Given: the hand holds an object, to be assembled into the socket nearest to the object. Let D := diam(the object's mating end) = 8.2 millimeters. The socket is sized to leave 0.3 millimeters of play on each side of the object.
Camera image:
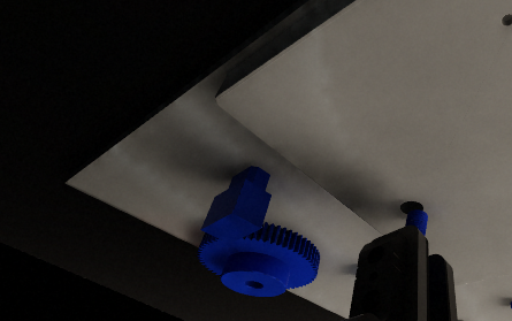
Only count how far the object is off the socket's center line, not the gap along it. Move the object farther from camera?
No
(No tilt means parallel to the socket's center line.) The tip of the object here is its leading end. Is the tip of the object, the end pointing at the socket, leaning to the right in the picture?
Yes
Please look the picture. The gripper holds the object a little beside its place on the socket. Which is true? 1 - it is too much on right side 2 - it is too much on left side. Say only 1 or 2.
1
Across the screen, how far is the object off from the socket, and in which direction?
2.5 mm to the right
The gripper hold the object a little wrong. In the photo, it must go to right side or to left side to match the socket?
Left side
